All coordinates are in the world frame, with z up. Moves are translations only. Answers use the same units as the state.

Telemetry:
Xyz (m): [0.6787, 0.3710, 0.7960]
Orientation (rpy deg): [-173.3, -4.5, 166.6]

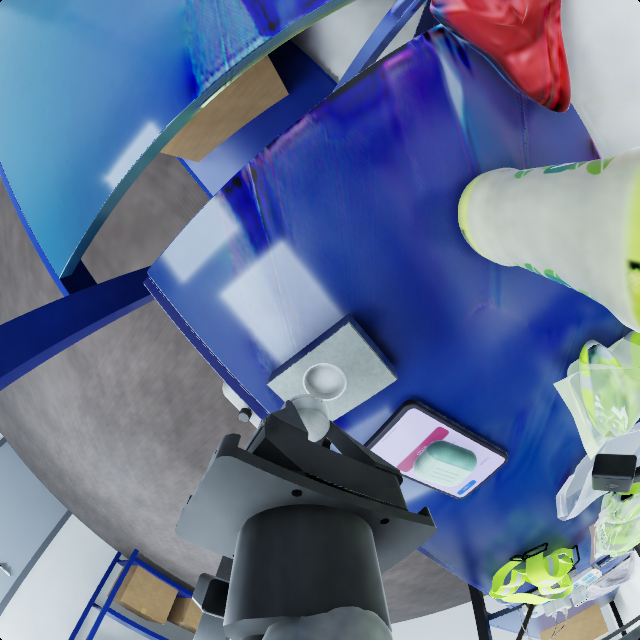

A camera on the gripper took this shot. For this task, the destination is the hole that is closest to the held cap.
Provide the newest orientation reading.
[-173.3, -4.5, 166.6]
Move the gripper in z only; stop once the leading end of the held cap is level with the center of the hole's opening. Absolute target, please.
[0.6787, 0.3710, 0.7623]
